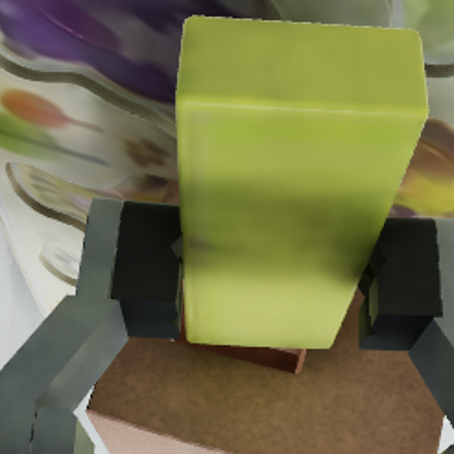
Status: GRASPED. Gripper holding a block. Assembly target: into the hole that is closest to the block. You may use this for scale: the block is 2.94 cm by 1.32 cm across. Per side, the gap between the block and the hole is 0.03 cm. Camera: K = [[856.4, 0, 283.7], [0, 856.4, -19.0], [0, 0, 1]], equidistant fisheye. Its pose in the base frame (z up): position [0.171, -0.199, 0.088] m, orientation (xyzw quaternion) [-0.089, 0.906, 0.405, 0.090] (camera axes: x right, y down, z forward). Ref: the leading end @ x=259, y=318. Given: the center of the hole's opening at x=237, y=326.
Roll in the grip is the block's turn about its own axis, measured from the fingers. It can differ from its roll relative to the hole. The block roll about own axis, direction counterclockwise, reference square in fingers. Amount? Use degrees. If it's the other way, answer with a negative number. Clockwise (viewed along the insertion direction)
1
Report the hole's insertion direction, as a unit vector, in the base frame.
[0.00, 1.00, 0.00]
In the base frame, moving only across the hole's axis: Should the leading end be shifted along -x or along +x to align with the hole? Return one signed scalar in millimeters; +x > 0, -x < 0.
4.1
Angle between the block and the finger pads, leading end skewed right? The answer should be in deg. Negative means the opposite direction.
0
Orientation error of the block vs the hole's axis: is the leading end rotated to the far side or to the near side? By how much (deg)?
Near side, 1 degree
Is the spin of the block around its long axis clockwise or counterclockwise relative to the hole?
Counterclockwise
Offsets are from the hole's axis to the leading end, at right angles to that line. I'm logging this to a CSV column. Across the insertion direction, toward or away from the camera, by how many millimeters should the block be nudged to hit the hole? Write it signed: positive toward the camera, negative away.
1.6
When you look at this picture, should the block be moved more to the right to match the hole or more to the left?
left
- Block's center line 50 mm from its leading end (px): x=278, y=210
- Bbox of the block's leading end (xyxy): [185, 284, 331, 350]
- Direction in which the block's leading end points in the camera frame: [-0.08, 0.67, 0.74]
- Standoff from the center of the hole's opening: 3.2 mm
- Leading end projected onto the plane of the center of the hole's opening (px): x=258, y=323
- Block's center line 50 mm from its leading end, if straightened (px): x=280, y=215
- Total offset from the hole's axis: 4.5 mm
